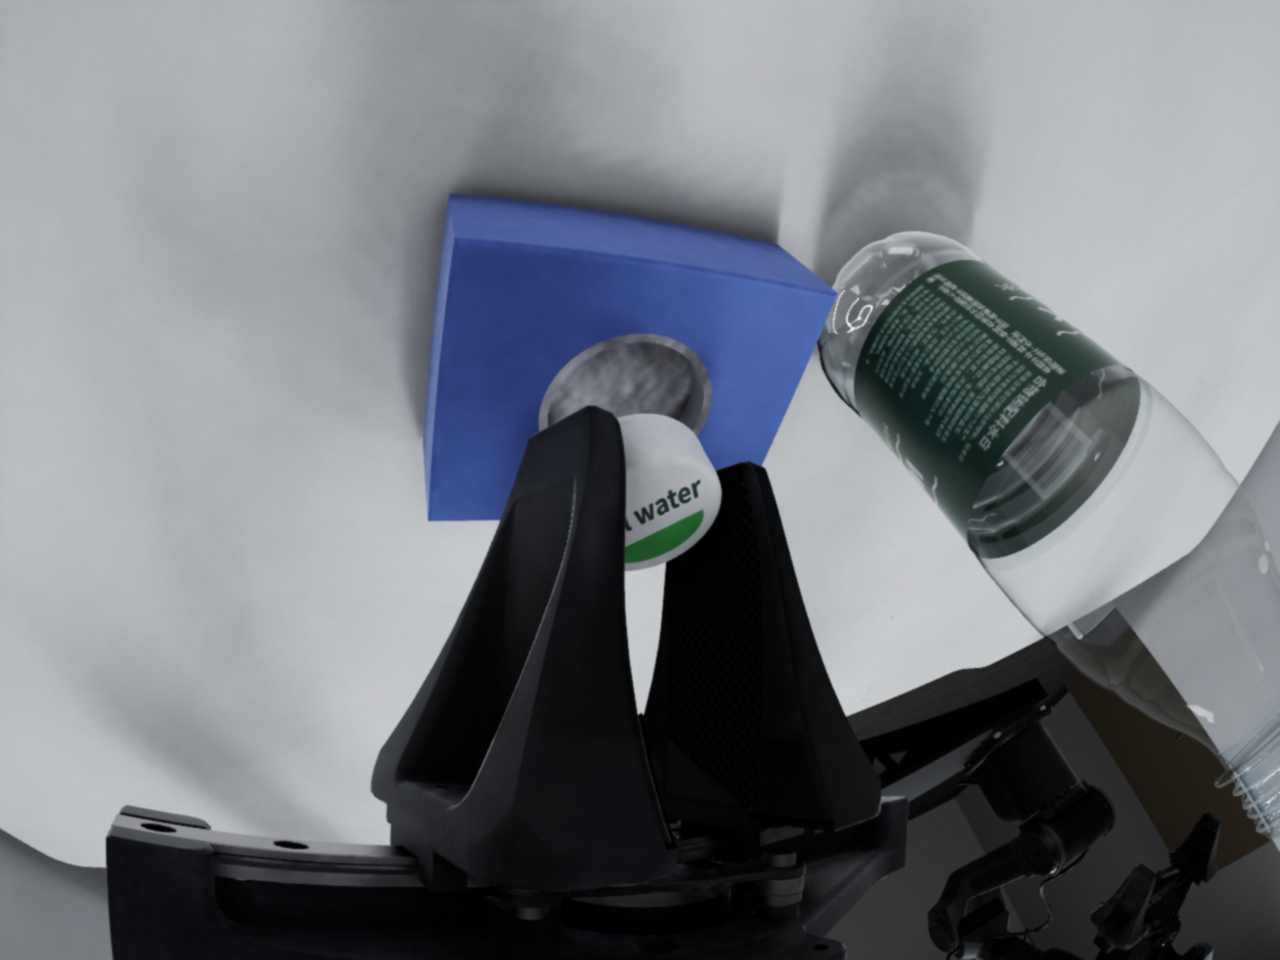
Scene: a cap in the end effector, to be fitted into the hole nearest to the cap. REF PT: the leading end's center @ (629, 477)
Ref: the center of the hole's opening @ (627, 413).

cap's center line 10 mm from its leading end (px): (644, 511)
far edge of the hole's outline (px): (651, 466)
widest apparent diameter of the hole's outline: 162 px
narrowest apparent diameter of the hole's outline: 125 px
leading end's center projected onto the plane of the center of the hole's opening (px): (603, 417)
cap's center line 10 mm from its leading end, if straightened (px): (644, 511)
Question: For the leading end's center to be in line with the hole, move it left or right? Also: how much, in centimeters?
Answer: 0.54 cm right
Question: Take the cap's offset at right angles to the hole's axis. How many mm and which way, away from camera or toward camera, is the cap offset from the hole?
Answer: 1.9 mm toward the camera.
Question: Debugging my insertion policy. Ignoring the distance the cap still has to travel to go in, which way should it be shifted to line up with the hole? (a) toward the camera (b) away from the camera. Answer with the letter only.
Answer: b
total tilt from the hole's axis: 0 degrees
